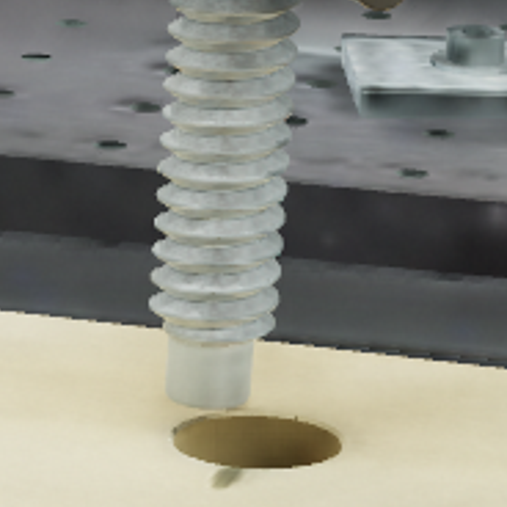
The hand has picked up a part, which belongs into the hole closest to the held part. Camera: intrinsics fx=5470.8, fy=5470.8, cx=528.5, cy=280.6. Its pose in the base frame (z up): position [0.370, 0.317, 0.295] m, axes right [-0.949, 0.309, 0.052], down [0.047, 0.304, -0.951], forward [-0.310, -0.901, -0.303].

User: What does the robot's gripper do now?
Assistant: Move the part 4.5 mm right and 3.2 mm toward the camera. Then push it straight in.

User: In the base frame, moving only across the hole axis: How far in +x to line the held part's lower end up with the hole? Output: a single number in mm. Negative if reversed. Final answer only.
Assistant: -3.4

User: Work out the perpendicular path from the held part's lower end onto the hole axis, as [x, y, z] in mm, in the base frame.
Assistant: [-3.4, 4.3, 0.0]

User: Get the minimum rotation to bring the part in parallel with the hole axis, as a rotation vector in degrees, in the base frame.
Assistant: [0, 2, 0]
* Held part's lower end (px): [206, 398]
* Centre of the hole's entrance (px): [257, 440]
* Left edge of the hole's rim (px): [172, 437]
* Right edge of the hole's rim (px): [342, 443]
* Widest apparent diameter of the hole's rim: 168 px
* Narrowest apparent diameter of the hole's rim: 56 px
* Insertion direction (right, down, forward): [-0.05, 0.95, 0.30]
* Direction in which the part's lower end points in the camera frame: [-0.09, 0.95, 0.29]
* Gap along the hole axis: 2.5 mm
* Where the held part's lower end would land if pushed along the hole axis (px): [205, 426]
